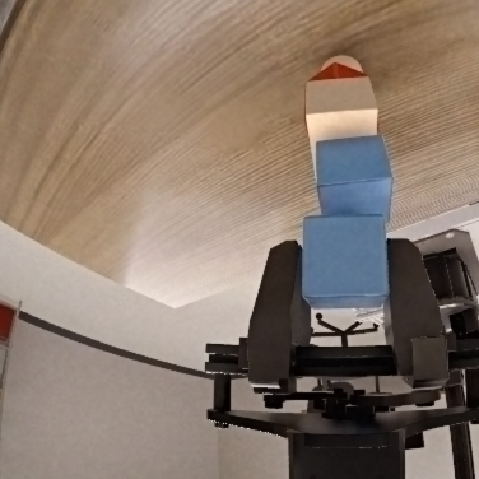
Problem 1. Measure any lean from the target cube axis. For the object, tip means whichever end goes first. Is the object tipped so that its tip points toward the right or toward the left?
Its tip points toward the right.

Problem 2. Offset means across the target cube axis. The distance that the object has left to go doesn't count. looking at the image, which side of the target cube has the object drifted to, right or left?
left

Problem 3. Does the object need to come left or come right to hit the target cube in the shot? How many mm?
Right, 5.7 mm

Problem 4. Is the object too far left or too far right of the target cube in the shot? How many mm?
Left, 5.7 mm

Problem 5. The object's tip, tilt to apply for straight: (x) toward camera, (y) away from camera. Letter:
y
